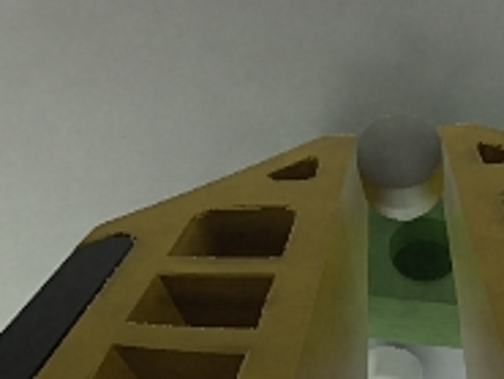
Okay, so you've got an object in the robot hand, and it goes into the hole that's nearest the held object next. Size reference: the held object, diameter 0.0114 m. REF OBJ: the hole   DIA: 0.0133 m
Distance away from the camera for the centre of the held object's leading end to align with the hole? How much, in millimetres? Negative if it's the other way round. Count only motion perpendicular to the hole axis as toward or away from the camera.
4.0
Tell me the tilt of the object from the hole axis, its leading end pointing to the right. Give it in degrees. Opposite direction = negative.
3
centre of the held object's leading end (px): (406, 207)
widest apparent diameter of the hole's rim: 73 px
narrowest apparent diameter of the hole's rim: 65 px
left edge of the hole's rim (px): (388, 248)
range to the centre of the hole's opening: 13.2 cm
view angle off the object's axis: 24°
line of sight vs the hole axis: 23°
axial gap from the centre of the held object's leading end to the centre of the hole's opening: 25.7 mm
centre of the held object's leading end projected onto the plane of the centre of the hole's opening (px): (407, 268)
